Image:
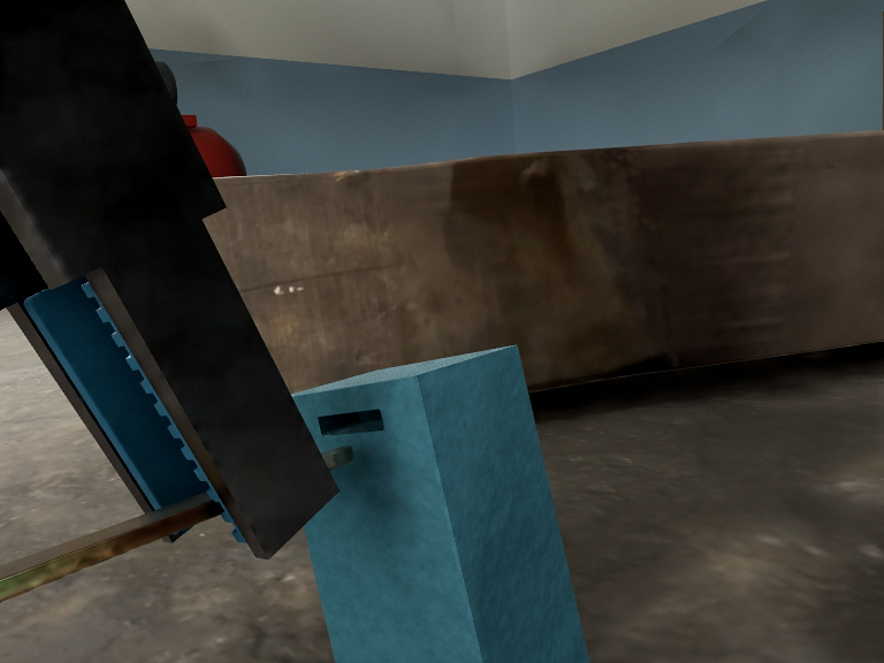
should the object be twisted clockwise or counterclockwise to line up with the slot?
clockwise
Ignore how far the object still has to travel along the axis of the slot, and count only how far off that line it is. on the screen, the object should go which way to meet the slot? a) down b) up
b
